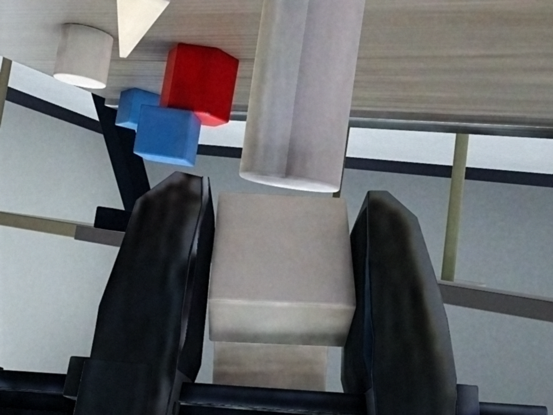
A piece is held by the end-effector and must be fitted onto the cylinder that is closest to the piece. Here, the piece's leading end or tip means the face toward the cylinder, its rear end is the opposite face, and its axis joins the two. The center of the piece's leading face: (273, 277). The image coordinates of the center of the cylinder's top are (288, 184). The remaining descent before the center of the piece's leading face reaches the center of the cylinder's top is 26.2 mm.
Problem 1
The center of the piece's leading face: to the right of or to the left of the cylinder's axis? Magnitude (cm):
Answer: 0.04 cm left
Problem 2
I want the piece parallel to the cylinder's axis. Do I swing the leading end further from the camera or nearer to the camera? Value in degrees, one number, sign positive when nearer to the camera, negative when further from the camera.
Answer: 40
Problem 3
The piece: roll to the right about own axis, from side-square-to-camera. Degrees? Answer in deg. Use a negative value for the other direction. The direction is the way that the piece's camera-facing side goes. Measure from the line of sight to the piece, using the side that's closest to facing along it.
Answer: 4
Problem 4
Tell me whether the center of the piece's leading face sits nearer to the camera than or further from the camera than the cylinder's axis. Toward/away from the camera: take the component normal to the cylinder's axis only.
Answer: nearer
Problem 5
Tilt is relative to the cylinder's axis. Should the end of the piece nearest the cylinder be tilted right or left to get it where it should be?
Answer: right
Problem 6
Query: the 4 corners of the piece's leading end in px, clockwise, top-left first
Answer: (218, 190), (347, 197), (314, 341), (218, 337)
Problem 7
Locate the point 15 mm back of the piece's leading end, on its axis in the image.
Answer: (273, 326)
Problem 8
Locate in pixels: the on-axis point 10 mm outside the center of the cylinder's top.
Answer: (283, 218)
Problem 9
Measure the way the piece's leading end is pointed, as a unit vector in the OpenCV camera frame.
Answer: [0.01, -0.73, 0.69]
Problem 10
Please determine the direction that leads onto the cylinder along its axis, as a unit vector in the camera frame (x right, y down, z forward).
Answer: [0.15, -0.99, 0.06]
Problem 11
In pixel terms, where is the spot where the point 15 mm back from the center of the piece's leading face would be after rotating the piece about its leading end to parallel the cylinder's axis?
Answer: (265, 334)
